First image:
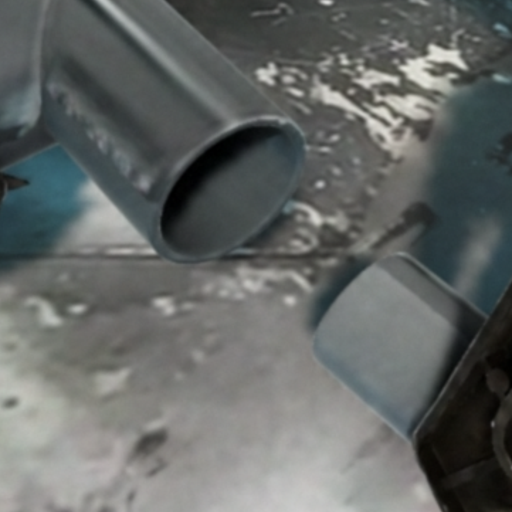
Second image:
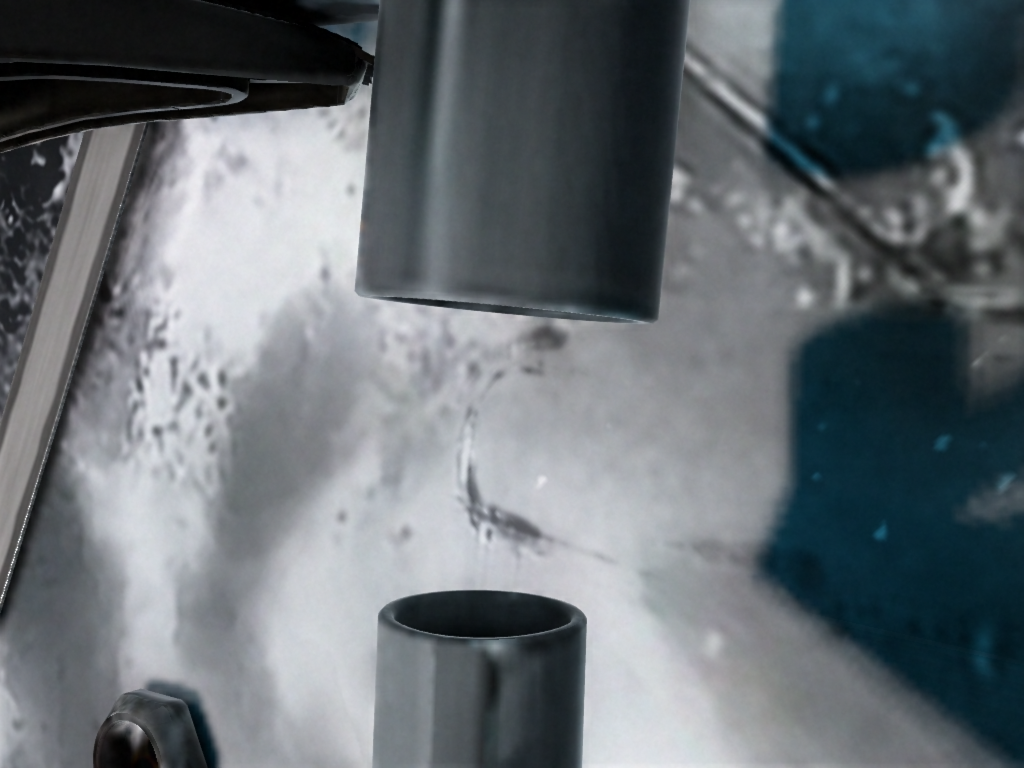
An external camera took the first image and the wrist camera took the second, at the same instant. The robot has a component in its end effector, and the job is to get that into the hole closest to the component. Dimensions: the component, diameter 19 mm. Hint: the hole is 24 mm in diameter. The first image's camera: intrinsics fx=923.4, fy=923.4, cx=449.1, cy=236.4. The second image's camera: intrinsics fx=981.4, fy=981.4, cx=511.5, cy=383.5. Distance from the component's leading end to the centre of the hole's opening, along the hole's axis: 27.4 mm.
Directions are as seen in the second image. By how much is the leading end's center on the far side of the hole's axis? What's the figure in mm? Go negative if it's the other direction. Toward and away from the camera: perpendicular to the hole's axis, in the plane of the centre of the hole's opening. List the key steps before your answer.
The second image: leading end at (483, 608), hole at (506, 309)
The first image: leading end at (360, 305), hole at (233, 193)
Let g be the gap along the axis, d the offset away from the second image's camera, and s the offset to the right in the second image
s ≈ 0.6 mm
In the second image it looks 27.4 mm out along the axis: 1.0 g + 0.03 d = 27.4
In the first image it looks 1.9 mm across the axis (right is positive): -0.81 d + 0.58 s = 1.9
Solving: g = 27.5 mm, d = -1.9 mm
Final answer: -1.9
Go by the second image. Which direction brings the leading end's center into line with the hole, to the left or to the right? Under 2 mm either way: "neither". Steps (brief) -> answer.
Leading end at (483, 608), hole at (506, 309)
Gap along the axis ≈ 27.4 mm
Pushed straight in, it lands at (512, 309)
Its miss has a component of 6.2 px to the right
Scale that way ≈ 10.97 px/mm
Offset = 6.2 / 10.97 = 0.6 mm
Final answer: neither
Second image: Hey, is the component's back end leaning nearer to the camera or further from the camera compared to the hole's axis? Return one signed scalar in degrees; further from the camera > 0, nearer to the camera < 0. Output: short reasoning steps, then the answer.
Leading end at (483, 608)
10 mm back along its center line: (479, 718)
If it were straight, that would be at (472, 715)
The difference has a component of 3.0 px nearer to the camera
At about 4.25 px/mm, that's 3.0 / 4.25 = 0.7 mm
Its back end leans asin(0.7 / 10) = 4° that way, so its leading end points further from the camera
Final answer: -4
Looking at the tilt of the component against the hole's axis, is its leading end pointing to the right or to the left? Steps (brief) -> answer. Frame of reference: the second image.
Leading end at (483, 608)
10 mm back along its center line: (479, 718)
If it were straight, that would be at (472, 715)
The difference has a component of 6.8 px to the right
At about 10.91 px/mm, that's 6.8 / 10.91 = 0.6 mm
Its back end leans asin(0.6 / 10) = 3° that way, so its leading end points to the left
Final answer: left
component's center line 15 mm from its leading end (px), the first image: (442, 373)
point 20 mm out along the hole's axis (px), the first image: (318, 281)
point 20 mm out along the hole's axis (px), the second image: (485, 523)
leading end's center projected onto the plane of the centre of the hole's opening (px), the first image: (240, 183)
